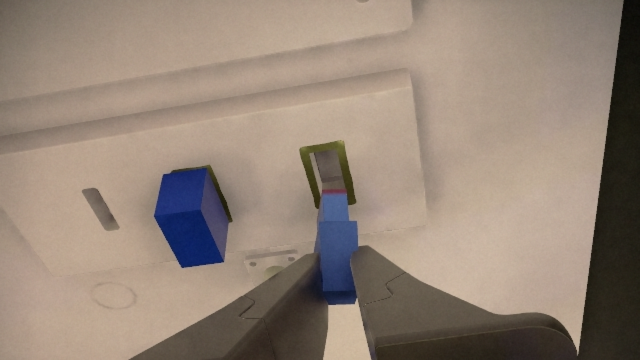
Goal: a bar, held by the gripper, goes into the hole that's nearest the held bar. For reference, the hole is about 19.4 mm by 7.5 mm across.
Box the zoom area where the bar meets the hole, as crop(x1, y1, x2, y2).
crop(250, 110, 480, 340)
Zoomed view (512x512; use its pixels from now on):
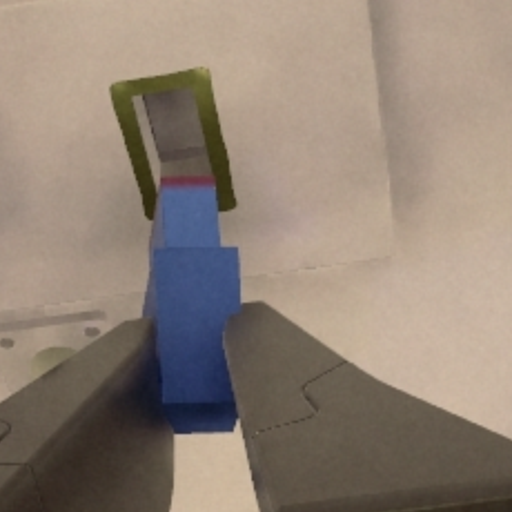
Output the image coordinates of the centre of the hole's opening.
[176, 150]
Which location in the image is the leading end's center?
[179, 213]
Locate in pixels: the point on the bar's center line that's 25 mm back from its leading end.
[197, 408]
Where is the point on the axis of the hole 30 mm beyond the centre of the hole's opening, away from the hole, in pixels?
[183, 344]
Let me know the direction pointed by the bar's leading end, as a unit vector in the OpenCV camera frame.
[-0.07, -0.86, 0.51]
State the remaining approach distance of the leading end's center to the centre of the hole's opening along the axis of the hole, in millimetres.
5.0 mm
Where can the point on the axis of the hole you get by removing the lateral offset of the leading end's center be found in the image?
[177, 179]
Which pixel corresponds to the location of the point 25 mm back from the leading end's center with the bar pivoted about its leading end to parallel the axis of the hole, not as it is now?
[186, 378]
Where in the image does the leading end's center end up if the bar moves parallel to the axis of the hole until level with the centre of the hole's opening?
[178, 184]
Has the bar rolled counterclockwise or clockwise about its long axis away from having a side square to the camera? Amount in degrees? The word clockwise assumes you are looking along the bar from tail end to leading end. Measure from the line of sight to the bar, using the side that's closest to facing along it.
clockwise, 8°
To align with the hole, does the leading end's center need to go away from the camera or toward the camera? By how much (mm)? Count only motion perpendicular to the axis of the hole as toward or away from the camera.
toward, 5.8 mm
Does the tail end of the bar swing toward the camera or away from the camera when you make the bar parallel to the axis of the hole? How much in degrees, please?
toward, 16°
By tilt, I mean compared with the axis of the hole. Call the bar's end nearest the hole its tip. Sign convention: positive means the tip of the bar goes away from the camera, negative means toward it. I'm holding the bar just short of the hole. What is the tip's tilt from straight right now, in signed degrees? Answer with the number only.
-16
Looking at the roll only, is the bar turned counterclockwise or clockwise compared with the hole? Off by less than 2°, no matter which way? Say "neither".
clockwise
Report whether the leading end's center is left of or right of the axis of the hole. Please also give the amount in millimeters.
right, 0.1 mm
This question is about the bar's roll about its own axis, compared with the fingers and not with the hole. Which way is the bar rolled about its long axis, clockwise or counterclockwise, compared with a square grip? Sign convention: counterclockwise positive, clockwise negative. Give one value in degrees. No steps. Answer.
-16
